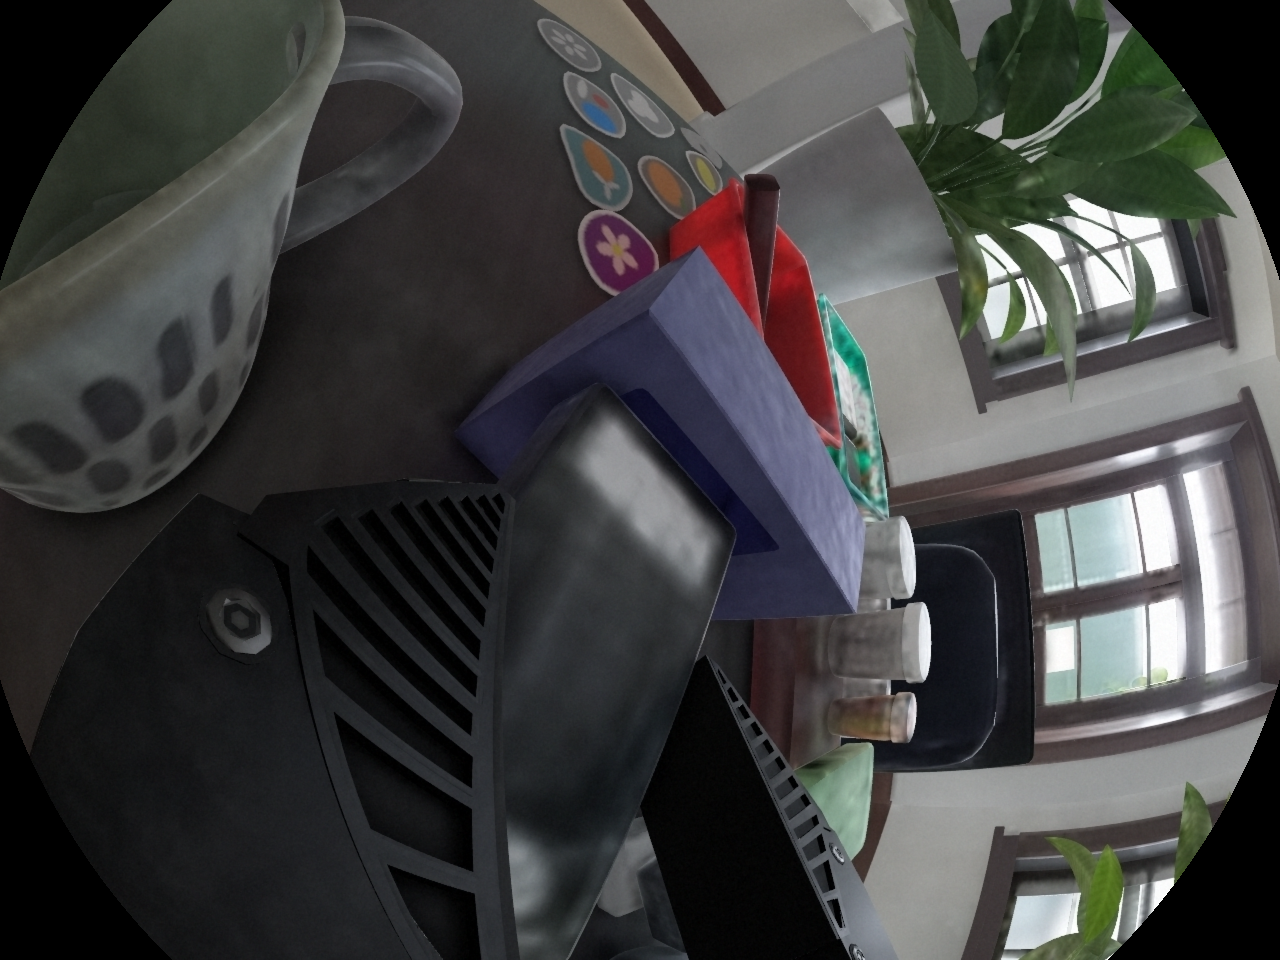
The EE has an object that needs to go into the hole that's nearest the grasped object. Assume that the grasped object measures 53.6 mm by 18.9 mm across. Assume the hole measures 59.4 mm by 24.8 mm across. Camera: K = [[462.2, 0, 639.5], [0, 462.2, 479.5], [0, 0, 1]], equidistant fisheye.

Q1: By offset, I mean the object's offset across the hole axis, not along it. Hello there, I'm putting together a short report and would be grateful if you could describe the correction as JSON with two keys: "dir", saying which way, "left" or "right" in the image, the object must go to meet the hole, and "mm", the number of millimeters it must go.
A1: {"dir": "right", "mm": 9.4}

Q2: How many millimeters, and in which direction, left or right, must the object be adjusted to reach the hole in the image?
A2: 9.4 mm, right

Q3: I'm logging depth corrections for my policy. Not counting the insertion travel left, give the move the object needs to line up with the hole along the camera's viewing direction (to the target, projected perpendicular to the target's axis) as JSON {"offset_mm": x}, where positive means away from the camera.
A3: {"offset_mm": 3.6}

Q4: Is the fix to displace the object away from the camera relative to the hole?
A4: Yes

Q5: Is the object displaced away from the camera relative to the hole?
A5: No
